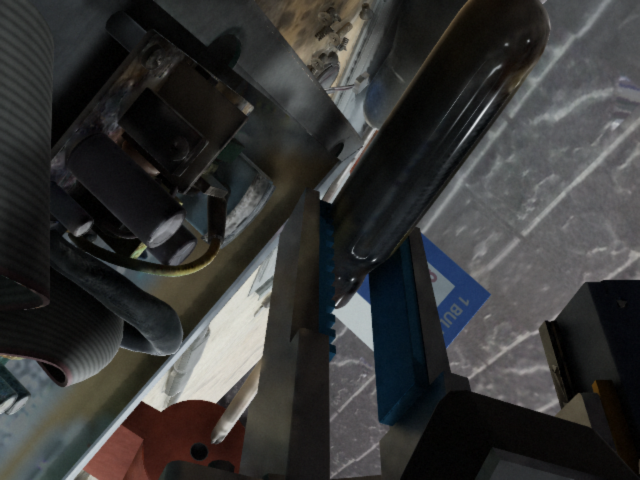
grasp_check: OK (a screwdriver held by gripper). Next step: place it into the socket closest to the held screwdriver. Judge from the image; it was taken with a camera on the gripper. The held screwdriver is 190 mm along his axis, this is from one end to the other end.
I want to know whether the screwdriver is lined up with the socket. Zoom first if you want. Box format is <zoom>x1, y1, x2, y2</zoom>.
<zoom>140, 380, 240, 480</zoom>
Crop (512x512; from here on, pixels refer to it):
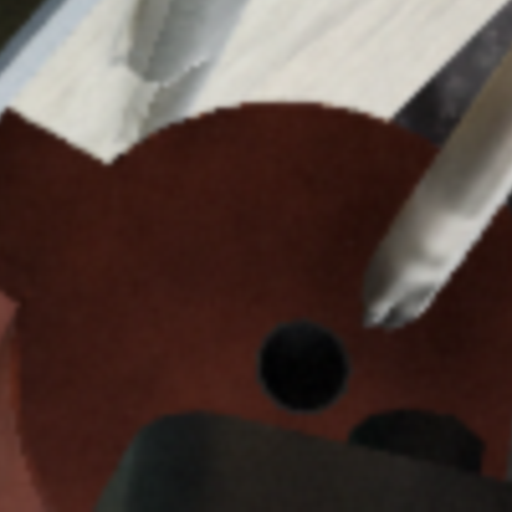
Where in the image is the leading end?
(371, 319)
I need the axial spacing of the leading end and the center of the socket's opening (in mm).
3.0
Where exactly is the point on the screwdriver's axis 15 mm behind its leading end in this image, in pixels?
(437, 227)
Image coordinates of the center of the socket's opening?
(303, 367)
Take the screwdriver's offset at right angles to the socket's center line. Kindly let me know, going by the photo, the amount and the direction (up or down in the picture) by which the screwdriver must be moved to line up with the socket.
Down, 2.9 mm
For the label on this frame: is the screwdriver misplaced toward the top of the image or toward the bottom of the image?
Top
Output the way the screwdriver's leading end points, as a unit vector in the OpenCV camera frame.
[-0.40, 0.61, 0.68]
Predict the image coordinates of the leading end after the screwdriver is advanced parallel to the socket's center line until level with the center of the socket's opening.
(361, 335)
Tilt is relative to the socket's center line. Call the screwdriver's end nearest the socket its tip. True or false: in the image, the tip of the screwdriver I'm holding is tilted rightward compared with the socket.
False
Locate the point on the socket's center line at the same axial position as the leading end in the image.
(313, 352)
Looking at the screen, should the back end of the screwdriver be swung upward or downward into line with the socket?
downward
